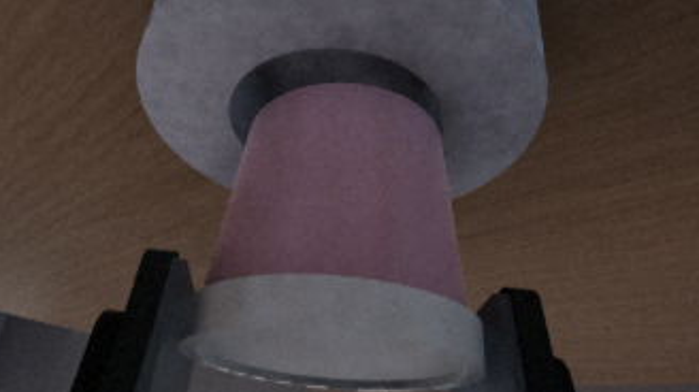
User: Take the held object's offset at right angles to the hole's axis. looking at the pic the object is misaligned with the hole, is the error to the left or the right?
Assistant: to the right
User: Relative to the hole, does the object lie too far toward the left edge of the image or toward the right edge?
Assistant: It lies too far toward the right edge.
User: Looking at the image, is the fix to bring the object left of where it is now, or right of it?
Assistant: The fix is to bring it left.
